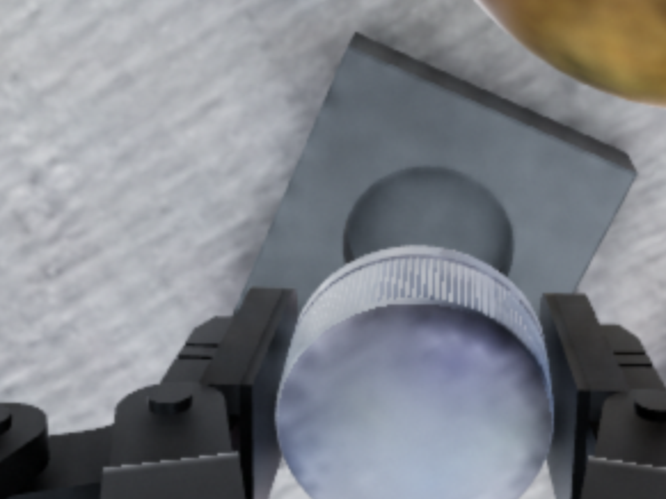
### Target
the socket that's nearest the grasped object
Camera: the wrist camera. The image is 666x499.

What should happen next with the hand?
Shift the grasped object 14.2 mm away from the camera. Then guide it straight in.
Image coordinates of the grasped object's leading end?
(418, 362)
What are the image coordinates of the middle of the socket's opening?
(428, 247)
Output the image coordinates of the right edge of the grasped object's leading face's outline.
(545, 372)
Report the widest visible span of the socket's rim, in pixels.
171
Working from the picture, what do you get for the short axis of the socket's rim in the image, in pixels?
158
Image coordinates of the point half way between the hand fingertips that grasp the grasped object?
(417, 361)
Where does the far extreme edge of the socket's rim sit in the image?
(421, 324)
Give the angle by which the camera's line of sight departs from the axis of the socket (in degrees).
23
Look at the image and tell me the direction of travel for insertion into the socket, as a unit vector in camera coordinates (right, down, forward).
[0.00, -0.29, 0.96]
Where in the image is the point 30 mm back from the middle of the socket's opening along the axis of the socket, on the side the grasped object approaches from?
(422, 304)
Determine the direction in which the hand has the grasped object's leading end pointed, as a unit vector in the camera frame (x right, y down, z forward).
[-0.01, -0.30, 0.95]
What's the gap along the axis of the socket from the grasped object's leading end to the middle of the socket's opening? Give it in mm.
78.9 mm
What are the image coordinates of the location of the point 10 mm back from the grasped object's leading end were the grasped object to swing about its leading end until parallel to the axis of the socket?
(415, 396)
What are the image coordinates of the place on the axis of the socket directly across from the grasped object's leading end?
(410, 440)
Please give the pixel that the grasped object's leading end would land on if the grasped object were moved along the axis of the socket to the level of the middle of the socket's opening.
(434, 191)
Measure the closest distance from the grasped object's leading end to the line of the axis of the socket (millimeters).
14.2
